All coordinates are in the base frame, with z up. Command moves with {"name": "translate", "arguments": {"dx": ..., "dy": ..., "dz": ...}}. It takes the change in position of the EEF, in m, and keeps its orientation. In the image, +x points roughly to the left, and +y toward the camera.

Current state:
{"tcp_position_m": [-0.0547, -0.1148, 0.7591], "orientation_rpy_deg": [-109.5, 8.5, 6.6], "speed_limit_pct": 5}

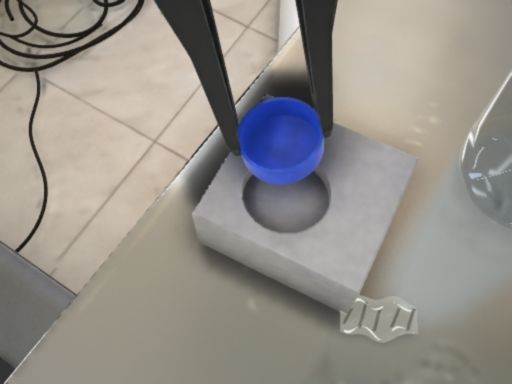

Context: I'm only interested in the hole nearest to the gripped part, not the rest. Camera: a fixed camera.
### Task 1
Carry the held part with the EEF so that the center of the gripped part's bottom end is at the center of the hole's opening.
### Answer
{"name": "translate", "arguments": {"dx": -0.0008, "dy": 0.0132, "dz": -0.0077}}
